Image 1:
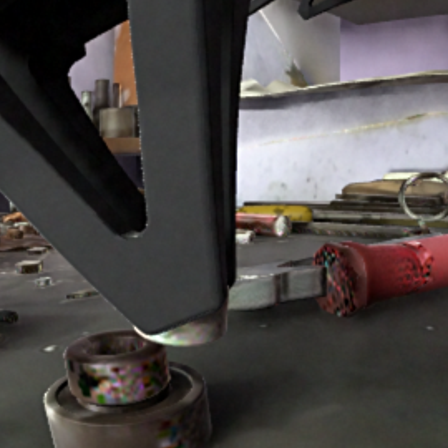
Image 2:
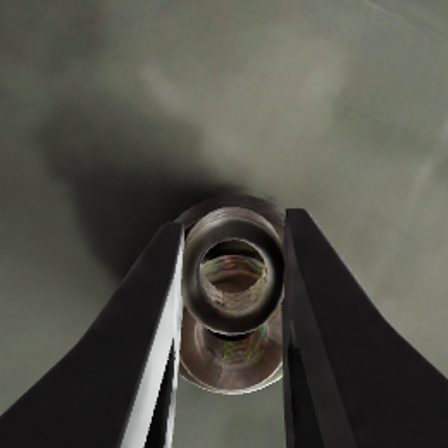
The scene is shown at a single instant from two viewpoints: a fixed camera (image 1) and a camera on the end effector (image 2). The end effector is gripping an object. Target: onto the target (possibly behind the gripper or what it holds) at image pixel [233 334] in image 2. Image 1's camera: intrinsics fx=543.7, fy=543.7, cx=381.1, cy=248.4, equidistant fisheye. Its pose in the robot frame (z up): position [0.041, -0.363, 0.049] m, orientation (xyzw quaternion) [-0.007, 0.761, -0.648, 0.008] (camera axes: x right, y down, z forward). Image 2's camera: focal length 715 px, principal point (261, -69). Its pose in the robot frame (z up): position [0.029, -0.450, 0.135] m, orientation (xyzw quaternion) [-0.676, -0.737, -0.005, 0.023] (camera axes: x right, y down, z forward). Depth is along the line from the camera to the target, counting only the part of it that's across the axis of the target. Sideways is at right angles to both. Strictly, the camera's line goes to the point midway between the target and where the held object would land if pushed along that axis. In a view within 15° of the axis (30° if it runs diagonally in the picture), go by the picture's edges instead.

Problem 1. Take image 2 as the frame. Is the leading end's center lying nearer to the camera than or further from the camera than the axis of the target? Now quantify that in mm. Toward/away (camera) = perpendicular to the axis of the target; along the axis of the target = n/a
13 mm nearer

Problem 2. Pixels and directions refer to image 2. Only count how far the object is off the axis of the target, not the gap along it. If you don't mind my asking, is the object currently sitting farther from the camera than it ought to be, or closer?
closer

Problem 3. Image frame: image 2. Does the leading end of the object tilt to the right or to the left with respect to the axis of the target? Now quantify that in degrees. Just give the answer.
0°

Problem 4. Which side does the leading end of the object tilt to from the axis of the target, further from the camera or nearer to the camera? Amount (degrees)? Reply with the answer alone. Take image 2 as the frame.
8° further

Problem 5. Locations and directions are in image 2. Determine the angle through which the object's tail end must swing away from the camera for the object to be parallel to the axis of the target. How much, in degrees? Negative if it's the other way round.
8
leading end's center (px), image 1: (180, 331)
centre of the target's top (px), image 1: (114, 343)
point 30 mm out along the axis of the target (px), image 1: (99, 171)
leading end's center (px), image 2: (233, 259)
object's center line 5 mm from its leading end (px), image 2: (233, 269)
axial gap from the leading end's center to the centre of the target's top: 2 mm
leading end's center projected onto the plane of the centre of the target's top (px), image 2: (233, 252)
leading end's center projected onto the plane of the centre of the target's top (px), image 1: (181, 345)
